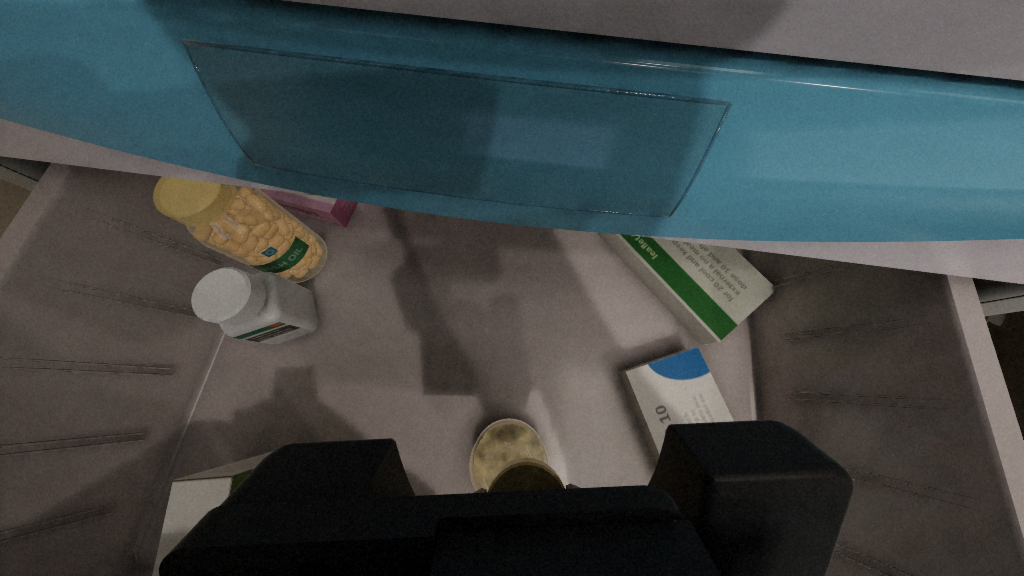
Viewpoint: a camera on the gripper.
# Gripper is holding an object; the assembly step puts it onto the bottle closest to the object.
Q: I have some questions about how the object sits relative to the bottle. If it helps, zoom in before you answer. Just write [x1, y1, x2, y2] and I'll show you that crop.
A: [450, 400, 620, 570]
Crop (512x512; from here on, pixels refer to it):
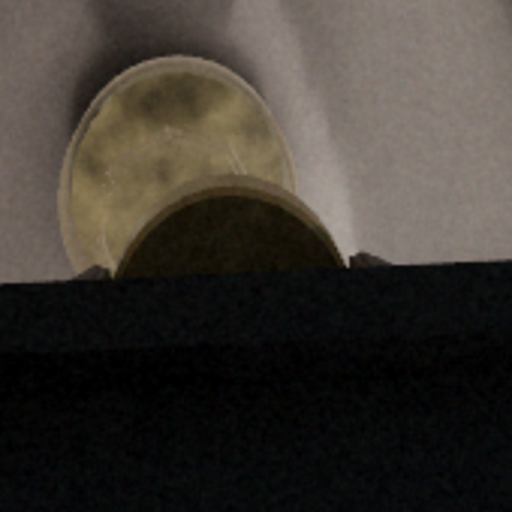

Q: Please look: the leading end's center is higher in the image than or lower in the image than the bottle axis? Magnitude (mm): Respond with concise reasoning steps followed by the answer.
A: Leading end at x=231, y=309, bottle at x=179, y=230
Gap along the axis ≈ 21.3 mm
Pushed straight on, it lands at x=223, y=264
Its miss has a component of 34.0 px toward the bottom of the picture
Scale that way ≈ 6.56 px/mm
Offset = 34.0 / 6.56 = 5.2 mm
Answer: lower, 5.2 mm

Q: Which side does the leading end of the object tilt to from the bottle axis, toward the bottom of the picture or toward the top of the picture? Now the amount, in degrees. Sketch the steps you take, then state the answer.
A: Leading end at x=231, y=309
10 mm back along its center line: x=233, y=334
If it were straight, that would be at x=235, y=335
The difference has a component of 0.9 px toward the top of the picture
At about 8.27 px/mm, that's 0.9 / 8.27 = 0.1 mm
Its rear end leans asin(0.1 / 10) = 1° that way, so its leading end points toward the bottom of the picture
Answer: down, 1°

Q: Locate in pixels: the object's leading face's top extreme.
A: x=229, y=172

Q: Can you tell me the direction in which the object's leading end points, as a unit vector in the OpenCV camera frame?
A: [0.01, 0.30, 0.95]
